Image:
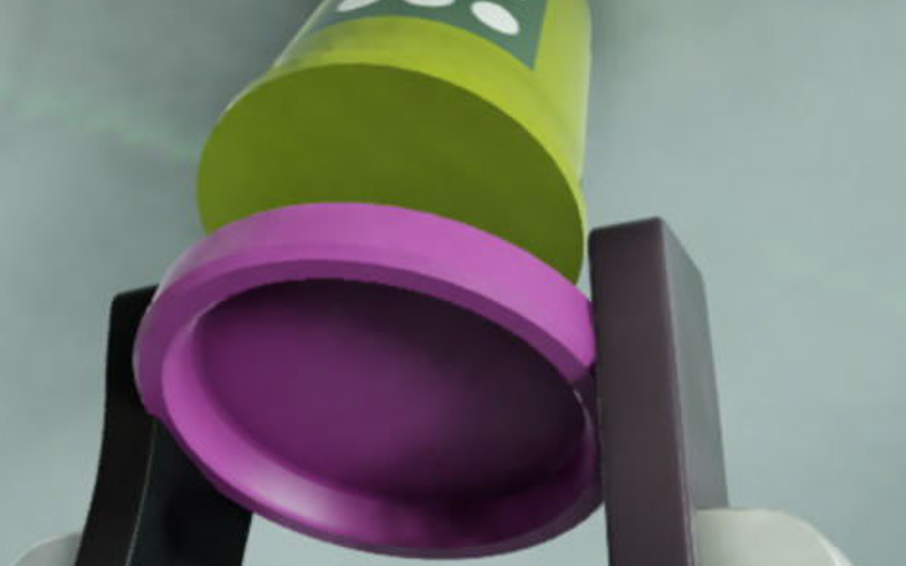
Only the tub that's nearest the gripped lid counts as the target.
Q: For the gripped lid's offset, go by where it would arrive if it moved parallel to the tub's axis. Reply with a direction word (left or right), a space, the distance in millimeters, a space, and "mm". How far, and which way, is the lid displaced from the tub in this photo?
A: right 5 mm
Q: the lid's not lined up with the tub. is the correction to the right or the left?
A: to the left
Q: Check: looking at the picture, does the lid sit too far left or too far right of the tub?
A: Too far right
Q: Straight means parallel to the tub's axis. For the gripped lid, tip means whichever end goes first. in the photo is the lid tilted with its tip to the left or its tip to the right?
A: left
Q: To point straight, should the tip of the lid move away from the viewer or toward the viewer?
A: away
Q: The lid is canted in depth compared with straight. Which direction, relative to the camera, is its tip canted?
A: Toward the camera
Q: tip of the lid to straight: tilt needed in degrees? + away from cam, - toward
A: +4°
